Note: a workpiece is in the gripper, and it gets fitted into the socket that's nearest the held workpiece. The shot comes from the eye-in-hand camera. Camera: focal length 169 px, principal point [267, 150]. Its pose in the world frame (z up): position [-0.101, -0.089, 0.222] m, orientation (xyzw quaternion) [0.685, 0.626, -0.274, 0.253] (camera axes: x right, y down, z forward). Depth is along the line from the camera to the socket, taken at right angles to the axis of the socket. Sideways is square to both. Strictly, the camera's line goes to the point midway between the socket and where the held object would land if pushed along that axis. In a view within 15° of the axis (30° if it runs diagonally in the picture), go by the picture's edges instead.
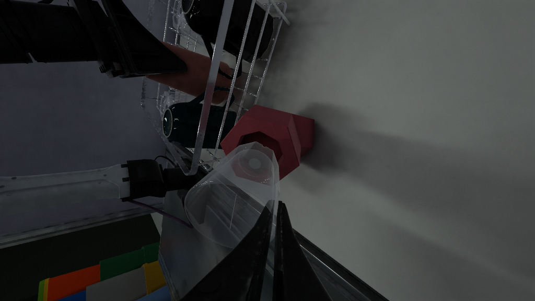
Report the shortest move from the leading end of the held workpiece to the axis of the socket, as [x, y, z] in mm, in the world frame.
[-0.4, -0.2, 0.4]

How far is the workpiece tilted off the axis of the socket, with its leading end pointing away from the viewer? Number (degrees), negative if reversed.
1

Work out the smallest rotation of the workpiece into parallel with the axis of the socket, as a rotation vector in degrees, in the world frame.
[1, 0, -1]

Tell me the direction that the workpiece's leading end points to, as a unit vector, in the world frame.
[-0.51, -0.42, -0.75]
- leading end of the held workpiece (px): [255, 162]
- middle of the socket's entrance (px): [258, 154]
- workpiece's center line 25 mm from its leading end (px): [248, 177]
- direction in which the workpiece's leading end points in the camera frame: [0.18, -0.47, 0.86]
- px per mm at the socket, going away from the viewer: 0.8
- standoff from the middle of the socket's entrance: 15.0 mm
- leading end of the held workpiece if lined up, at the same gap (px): [255, 161]
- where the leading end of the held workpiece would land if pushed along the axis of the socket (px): [259, 154]
